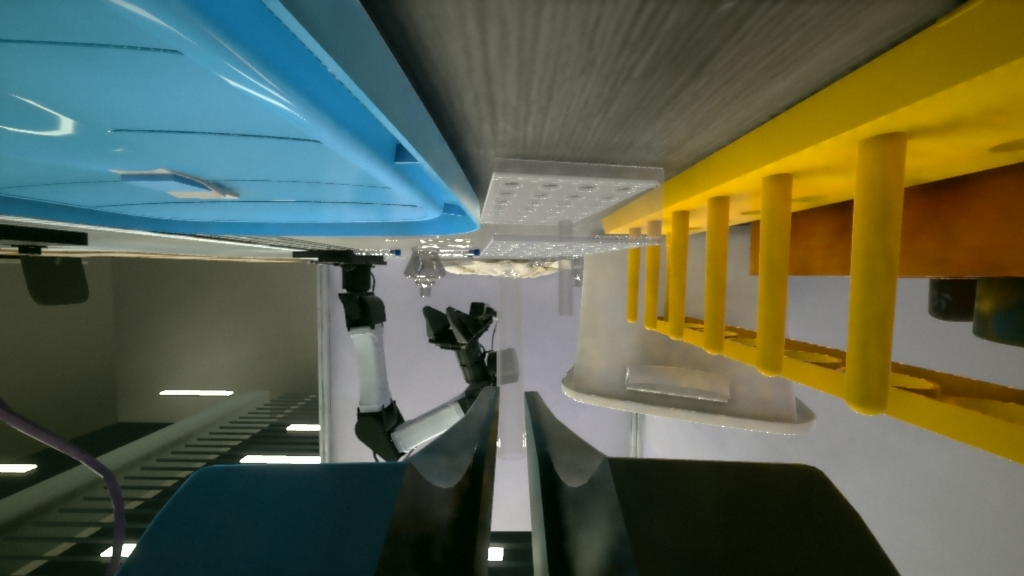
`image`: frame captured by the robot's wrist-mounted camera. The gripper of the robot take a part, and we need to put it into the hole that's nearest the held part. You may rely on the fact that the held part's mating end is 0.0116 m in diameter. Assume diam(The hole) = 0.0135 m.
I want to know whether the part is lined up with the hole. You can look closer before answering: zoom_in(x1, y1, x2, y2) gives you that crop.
zoom_in(450, 230, 600, 380)
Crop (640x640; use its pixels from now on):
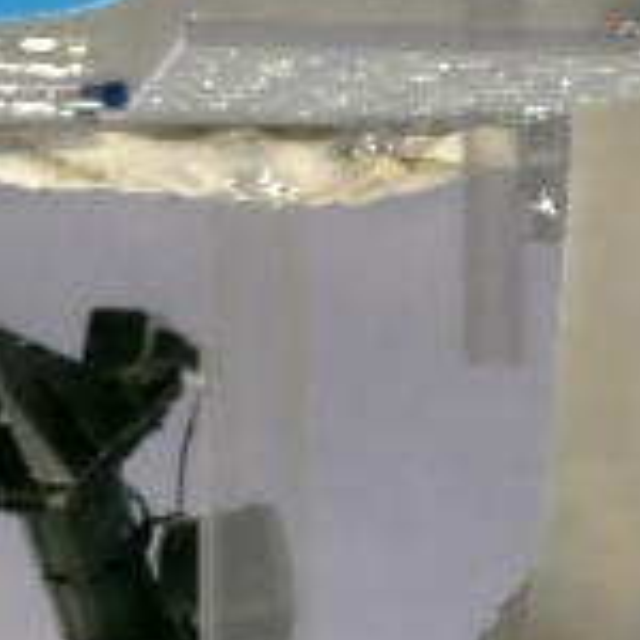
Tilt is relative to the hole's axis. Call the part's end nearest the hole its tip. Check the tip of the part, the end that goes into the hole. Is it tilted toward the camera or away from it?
Away from it
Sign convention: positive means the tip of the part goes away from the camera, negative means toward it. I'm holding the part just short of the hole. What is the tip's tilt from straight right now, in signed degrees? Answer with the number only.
13
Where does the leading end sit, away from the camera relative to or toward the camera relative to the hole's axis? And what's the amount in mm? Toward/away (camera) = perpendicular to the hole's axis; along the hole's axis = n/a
Hard to tell from this view: somewhere between 22.0 mm toward and 1.0 mm toward. A closer look or another angle would help.
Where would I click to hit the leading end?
[257, 169]
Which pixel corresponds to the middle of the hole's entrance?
[259, 60]
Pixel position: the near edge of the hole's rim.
[259, 54]
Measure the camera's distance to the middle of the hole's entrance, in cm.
15.7 cm
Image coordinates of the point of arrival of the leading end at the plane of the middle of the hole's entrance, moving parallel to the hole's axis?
[258, 55]
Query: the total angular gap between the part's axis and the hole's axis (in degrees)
13 degrees
